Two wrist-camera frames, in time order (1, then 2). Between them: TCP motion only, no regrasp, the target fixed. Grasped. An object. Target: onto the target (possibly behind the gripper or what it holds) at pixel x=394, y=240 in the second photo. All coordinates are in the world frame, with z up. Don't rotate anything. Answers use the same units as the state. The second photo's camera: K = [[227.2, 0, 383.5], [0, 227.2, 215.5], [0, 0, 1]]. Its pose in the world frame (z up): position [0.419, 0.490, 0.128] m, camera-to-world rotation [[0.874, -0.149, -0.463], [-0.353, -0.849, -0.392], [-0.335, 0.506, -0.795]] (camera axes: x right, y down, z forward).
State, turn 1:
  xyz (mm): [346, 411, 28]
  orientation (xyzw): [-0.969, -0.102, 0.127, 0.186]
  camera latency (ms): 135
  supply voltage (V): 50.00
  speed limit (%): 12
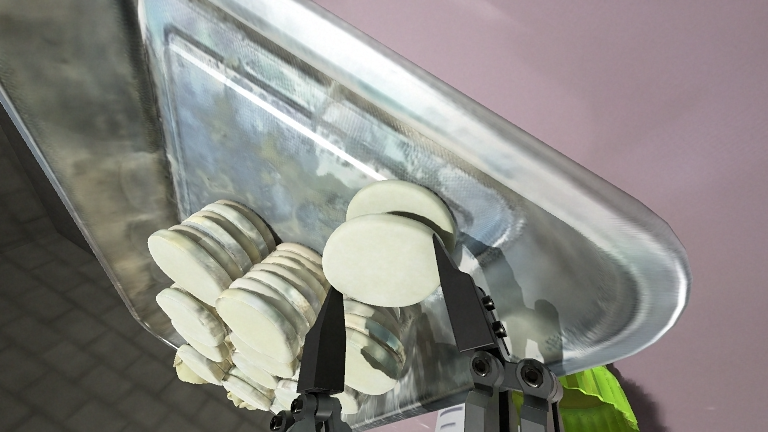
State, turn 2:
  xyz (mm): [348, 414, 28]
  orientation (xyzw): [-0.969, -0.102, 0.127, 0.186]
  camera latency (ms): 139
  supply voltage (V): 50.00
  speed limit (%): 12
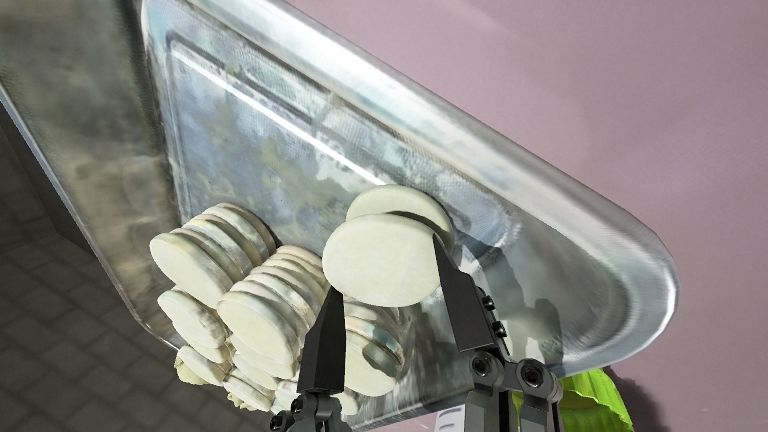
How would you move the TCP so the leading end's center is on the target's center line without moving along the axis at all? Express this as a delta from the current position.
[3, 4, 0]
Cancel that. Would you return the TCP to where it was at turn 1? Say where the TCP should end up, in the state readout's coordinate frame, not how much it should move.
[346, 411, 28]
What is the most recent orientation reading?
[-0.969, -0.102, 0.127, 0.186]
